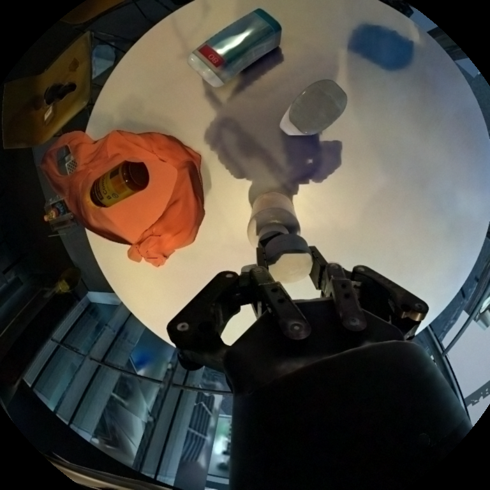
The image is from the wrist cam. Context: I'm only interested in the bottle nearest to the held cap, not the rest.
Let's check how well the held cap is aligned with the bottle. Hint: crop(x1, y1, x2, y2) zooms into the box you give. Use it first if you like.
crop(230, 220, 330, 320)
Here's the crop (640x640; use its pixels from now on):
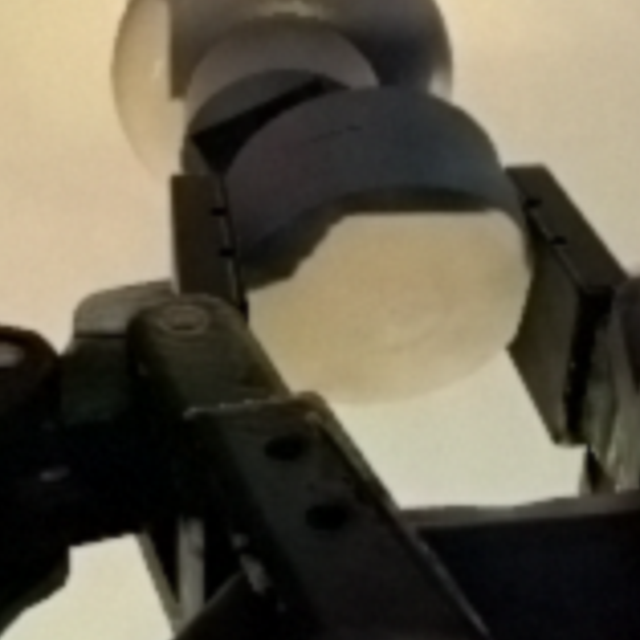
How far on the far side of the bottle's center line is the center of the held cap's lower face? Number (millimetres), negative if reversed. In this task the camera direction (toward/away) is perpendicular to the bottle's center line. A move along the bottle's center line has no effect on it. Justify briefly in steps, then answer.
Leading end at (362, 202), bottle at (285, 163)
Gap along the axis ≈ 19.0 mm
Pushed straight on, it lands at (353, 131)
Its miss has a component of 26.6 px to the near side
Scale that way ≈ 5.91 px/mm
Offset = 26.6 / 5.91 = 4.5 mm
Answer: -4.5
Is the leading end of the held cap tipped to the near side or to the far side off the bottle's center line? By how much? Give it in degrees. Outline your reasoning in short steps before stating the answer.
If it were straight, the held cap would be seen about 33° from end-on
It's seen about 43° from end-on
Its tail end leans 43 - 33 = 10° to the far side, so its leading end points to the near side
Answer: 10° to the near side
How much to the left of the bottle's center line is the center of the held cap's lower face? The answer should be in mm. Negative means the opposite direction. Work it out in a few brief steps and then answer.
Leading end at (362, 202), bottle at (285, 163)
Gap along the axis ≈ 19.0 mm
Pushed straight on, it lands at (353, 131)
Its miss has a component of 70.7 px right
Scale that way ≈ 6.81 px/mm
Offset = 70.7 / 6.81 = 10.4 mm
Answer: -10.4
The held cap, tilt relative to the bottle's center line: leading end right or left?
left
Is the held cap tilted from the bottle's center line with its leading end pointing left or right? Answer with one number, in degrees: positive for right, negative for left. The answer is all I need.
-4
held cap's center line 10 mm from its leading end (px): (373, 254)
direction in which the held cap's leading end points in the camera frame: [0.01, -0.64, 0.77]
